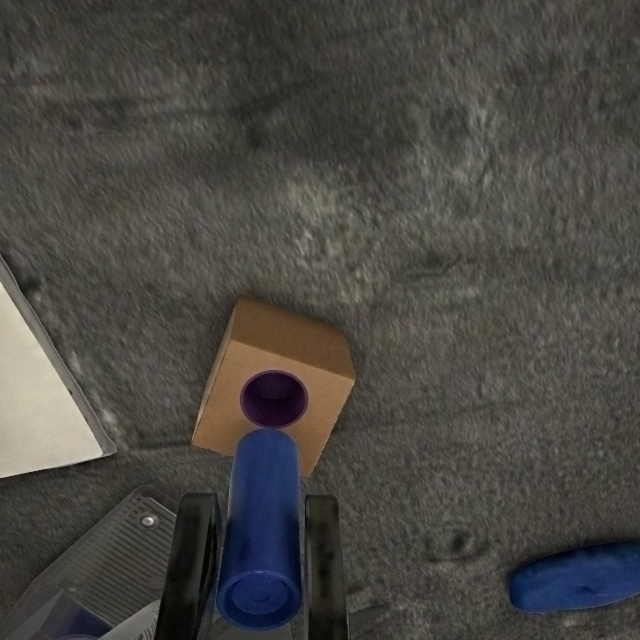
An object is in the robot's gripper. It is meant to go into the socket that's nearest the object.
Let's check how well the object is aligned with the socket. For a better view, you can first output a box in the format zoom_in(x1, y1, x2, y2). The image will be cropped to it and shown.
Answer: zoom_in(50, 290, 400, 640)
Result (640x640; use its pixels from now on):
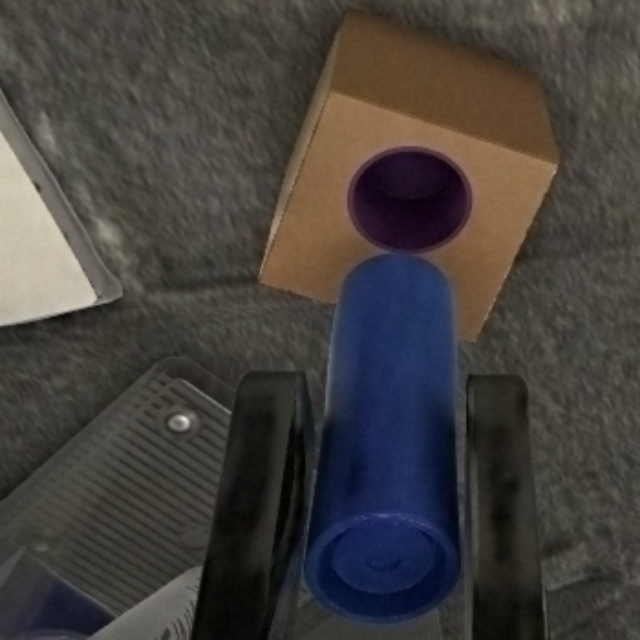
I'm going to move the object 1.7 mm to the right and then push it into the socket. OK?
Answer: Yes. It's already straight, so go ahead.
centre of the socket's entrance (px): (410, 201)
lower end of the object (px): (395, 301)
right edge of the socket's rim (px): (467, 202)
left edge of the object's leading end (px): (337, 300)
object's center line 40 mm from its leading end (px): (384, 533)
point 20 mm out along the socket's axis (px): (408, 270)
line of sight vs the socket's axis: 31 degrees
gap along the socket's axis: 28.4 mm
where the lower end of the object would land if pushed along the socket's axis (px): (400, 198)
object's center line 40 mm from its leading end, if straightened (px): (386, 534)
